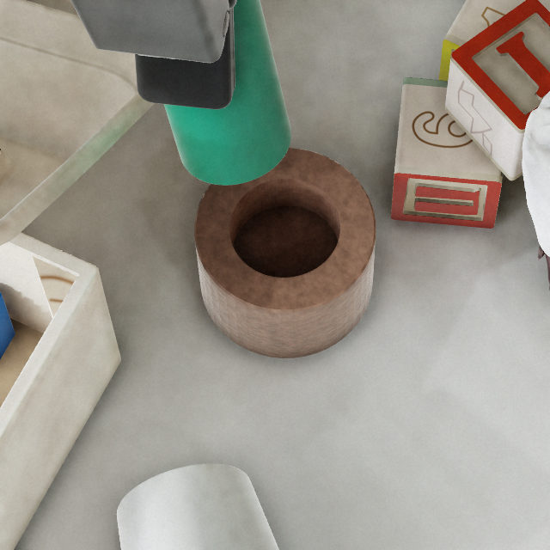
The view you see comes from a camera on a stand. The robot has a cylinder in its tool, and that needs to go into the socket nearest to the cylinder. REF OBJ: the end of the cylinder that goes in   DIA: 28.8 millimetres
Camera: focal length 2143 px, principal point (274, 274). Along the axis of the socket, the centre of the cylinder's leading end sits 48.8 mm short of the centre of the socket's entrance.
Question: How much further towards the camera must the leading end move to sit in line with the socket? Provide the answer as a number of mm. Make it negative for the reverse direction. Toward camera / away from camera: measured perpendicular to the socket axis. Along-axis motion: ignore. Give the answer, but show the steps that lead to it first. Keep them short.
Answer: Leading end at (235, 142), socket at (284, 227)
Gap along the axis ≈ 48.8 mm
Pushed straight in, it lands at (241, 224)
Its miss has a component of 4.9 px away from the camera
Scale that way ≈ 3.35 px/mm
Offset = 4.9 / 3.35 = 1.5 mm
Answer: 1.5
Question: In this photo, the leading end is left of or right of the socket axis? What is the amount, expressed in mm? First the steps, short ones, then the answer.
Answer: Leading end at (235, 142), socket at (284, 227)
Gap along the axis ≈ 48.8 mm
Pushed straight in, it lands at (241, 224)
Its miss has a component of 43.0 px left
Scale that way ≈ 3.69 px/mm
Offset = 43.0 / 3.69 = 11.7 mm
Answer: left, 11.7 mm
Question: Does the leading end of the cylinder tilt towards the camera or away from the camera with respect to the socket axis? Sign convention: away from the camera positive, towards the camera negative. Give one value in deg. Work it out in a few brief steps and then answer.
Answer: Leading end at (235, 142)
10 mm back along its center line: (227, 116)
If it were straight, that would be at (234, 124)
The difference has a component of 9.1 px away from the camera
At about 3.6 px/mm, that's 9.1 / 3.6 = 2.5 mm
Its upper end leans asin(2.5 / 10) = 14° that way, so its leading end points towards the camera
Answer: -14
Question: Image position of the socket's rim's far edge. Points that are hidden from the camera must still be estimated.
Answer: (282, 177)
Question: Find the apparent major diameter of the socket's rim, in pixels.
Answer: 111 px
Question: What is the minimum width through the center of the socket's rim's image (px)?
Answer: 98 px
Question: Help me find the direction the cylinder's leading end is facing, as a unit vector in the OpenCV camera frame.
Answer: [0.18, 0.61, 0.78]
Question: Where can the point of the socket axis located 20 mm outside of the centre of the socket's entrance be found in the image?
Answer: (283, 195)
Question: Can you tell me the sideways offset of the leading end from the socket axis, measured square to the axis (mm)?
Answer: 11.7 mm
